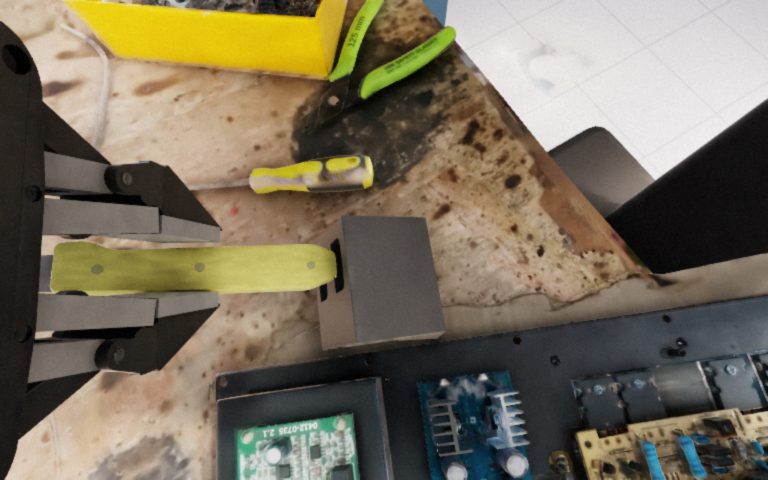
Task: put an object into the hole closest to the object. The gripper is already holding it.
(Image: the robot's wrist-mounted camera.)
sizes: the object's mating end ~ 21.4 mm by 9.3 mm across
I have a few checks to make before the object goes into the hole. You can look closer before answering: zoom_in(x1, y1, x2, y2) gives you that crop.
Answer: zoom_in(180, 180, 380, 380)
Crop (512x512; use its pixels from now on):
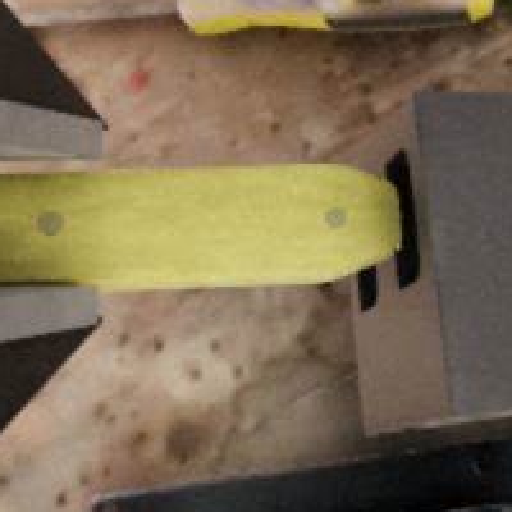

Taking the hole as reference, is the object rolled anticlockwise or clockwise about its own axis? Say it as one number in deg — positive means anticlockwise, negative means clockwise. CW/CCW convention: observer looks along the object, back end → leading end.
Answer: -1

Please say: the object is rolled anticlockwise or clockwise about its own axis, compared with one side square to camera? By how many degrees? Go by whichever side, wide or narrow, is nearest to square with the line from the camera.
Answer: Anticlockwise, 13 deg

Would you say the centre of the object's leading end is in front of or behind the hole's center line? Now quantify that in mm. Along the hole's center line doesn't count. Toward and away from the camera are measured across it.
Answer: Behind, 0.2 mm
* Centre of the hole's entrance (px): (402, 218)
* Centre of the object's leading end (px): (396, 219)
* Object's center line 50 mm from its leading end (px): (116, 227)
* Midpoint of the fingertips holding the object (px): (16, 222)
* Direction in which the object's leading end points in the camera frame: [0.91, 0.00, 0.42]
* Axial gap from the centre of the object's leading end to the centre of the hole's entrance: 1.2 mm
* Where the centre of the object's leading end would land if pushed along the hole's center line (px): (402, 219)
